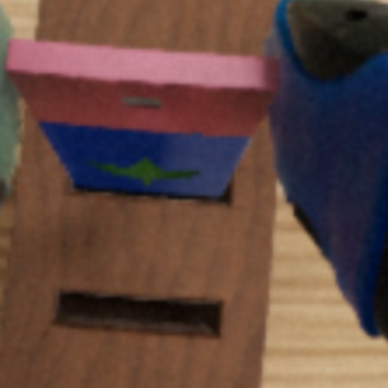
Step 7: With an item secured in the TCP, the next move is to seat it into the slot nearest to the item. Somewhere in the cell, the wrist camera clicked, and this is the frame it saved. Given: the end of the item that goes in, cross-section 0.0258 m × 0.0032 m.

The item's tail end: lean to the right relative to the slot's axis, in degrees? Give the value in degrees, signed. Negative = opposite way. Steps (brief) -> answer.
Leading end at (148, 183)
50 mm back along its center line: (145, 123)
If it were straight, that would be at (178, 171)
The difference has a component of 32.4 px to the left
At about 8.29 px/mm, that's 32.4 / 8.29 = 3.9 mm
Its tail end leans asin(3.9 / 50) = 4° that way, so its leading end points to the right
So: -4
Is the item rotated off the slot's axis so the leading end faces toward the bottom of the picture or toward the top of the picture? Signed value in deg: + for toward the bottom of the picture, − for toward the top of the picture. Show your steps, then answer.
Leading end at (148, 183)
50 mm back along its center line: (145, 123)
If it were straight, that would be at (178, 171)
The difference has a component of 48.9 px toward the top of the picture
At about 8.1 px/mm, that's 48.9 / 8.1 = 6.0 mm
Its tail end leans asin(6.0 / 50) = 7° that way, so its leading end points toward the bottom of the picture
So: +7
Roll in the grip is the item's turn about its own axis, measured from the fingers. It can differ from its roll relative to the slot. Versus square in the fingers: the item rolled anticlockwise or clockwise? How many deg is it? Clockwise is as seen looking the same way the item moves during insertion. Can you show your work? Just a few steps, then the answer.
Across its leading end, its midline runs from (74, 177) to (222, 188)
Square in the fingers, that would run from (74, 184) to (222, 181)
So it's rolled about 6° clockwise
So: 6 degrees clockwise
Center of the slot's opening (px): (149, 182)
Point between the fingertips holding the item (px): (143, 3)
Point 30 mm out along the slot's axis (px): (164, 176)
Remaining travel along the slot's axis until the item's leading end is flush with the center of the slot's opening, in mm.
Unclear from nearly end-on: roughly 0 to 12 mm. A side view would help.
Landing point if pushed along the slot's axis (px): (147, 183)
